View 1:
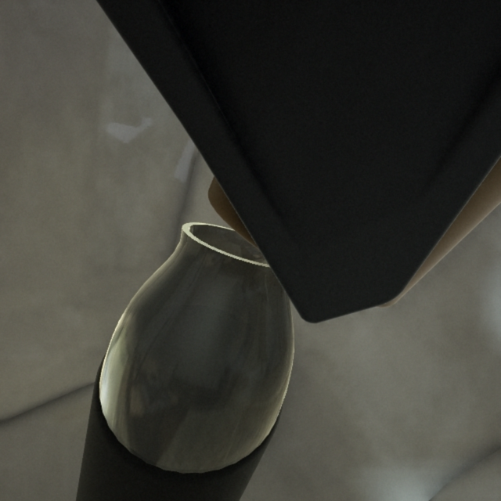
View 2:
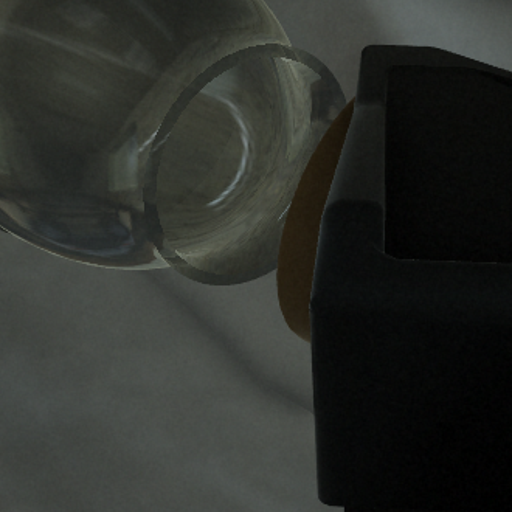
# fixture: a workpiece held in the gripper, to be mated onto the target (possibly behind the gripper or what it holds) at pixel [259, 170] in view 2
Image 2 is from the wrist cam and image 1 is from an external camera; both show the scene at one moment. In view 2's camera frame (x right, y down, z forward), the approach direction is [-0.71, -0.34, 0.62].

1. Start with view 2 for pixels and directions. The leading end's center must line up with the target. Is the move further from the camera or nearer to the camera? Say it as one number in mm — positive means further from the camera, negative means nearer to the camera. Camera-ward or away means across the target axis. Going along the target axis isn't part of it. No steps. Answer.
-18.6

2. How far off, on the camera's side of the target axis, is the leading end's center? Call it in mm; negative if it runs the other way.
-18.6

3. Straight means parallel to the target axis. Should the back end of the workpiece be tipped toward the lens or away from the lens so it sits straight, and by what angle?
Toward the lens, 11.7°

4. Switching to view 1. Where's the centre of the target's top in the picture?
(242, 242)

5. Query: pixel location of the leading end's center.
(295, 237)

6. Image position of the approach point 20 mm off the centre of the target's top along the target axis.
(261, 185)

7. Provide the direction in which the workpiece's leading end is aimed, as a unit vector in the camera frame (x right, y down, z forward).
[-0.46, 0.81, 0.36]

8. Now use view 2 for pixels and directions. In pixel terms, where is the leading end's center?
(368, 205)

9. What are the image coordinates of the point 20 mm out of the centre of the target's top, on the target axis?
(344, 216)

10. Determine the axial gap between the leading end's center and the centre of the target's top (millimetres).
8.7 mm

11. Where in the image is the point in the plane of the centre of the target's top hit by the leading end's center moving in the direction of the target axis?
(335, 188)

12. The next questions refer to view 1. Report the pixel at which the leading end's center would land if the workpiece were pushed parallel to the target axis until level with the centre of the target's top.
(283, 266)
